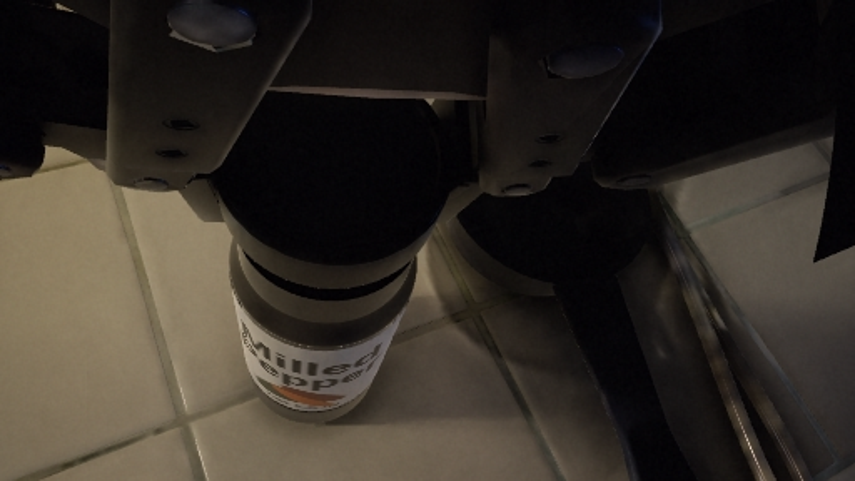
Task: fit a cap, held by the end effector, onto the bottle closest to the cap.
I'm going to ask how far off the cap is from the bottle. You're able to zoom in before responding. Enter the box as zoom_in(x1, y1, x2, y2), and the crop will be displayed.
zoom_in(130, 20, 510, 400)
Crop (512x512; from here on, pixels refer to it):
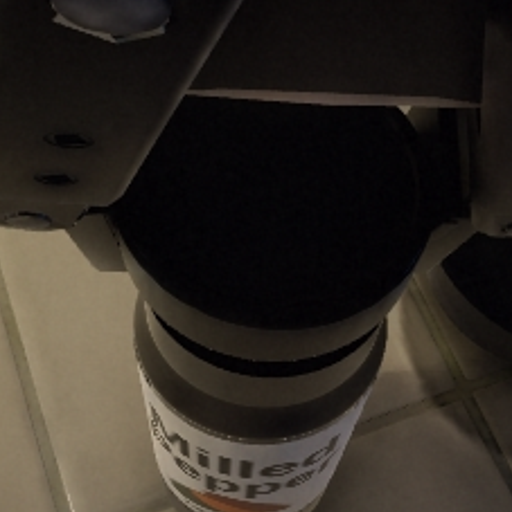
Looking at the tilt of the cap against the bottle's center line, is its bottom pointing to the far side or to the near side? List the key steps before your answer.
Bottom at (273, 223)
10 mm back along its center line: (277, 189)
If it were straight, that would be at (277, 185)
The difference has a component of 4.2 px to the near side
At about 5.82 px/mm, that's 4.2 / 5.82 = 0.7 mm
Its upper end leans asin(0.7 / 10) = 4° that way, so its bottom points to the far side
=> far side
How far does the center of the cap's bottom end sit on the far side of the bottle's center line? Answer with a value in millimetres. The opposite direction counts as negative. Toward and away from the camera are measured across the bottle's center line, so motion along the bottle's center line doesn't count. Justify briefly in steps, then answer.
Bottom at (273, 223), bottle at (271, 261)
Gap along the axis ≈ 6.9 mm
Pushed straight on, it lands at (270, 247)
Its miss has a component of 13.8 px to the far side
Scale that way ≈ 5.43 px/mm
Offset = 13.8 / 5.43 = 2.5 mm
=> 2.5
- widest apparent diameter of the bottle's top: 256 px
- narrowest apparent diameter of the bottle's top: 217 px
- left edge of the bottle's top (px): (140, 245)
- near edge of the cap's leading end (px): (256, 361)
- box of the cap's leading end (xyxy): [118, 102, 416, 362]
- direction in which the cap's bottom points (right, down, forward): [-0.20, 0.40, 0.89]
